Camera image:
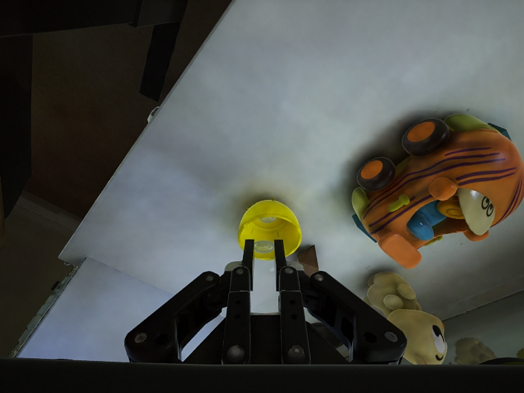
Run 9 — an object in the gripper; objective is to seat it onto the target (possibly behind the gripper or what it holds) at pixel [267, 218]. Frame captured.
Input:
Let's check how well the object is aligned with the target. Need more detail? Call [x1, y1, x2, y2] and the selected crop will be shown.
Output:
[220, 170, 320, 270]
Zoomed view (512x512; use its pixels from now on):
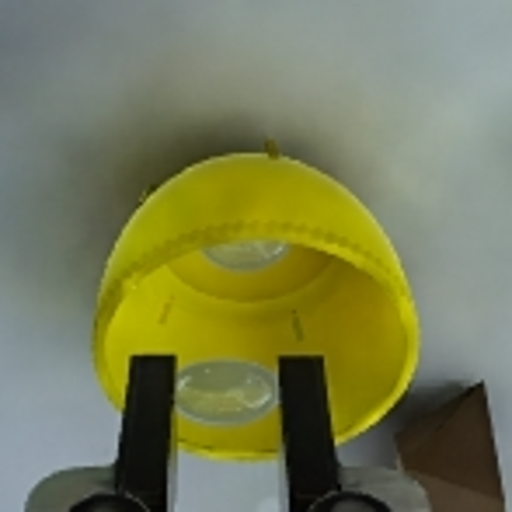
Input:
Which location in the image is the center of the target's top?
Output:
(245, 245)
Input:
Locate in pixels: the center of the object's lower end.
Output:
(223, 375)
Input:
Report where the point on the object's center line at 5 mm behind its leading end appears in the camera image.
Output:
(223, 405)
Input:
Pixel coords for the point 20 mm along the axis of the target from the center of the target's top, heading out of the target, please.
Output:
(249, 319)
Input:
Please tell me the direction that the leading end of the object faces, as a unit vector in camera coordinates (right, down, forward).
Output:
[-0.01, -0.87, 0.49]
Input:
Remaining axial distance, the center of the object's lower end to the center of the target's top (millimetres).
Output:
39.5 mm
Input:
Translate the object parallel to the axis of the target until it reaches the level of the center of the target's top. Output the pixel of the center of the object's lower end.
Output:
(219, 220)
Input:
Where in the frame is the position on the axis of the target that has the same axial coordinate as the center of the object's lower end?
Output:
(253, 402)
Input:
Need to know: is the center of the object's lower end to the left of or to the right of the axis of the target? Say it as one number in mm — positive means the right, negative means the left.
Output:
-4.8
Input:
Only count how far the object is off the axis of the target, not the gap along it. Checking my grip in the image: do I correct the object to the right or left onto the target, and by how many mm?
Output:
Right, 4.8 mm
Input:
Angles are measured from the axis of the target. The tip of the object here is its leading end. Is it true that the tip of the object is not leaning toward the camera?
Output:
No
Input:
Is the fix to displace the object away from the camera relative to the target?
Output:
Yes
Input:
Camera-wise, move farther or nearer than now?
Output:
Farther
